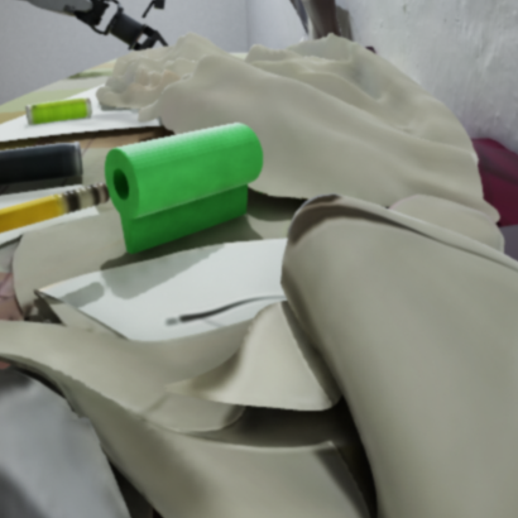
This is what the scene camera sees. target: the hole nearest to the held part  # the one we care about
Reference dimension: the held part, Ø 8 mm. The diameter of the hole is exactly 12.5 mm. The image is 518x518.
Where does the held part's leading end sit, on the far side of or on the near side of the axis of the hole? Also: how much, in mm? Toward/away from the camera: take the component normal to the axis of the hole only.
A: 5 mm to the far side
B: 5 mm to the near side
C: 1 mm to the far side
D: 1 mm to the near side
B
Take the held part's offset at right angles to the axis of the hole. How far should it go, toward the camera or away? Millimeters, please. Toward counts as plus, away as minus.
-5 mm
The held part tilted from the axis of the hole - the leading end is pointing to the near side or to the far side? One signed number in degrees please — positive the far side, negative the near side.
-1
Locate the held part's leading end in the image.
(104, 192)
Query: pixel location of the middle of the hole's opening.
(120, 184)
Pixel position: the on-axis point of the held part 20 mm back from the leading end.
(53, 206)
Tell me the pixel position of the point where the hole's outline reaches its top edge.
(116, 168)
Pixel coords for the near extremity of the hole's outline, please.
(127, 182)
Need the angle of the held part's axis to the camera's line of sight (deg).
68
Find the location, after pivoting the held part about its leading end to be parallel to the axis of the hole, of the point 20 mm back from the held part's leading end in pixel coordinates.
(53, 205)
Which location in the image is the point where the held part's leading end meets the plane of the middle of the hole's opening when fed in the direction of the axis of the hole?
(127, 186)
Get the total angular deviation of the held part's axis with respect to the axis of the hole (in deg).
1
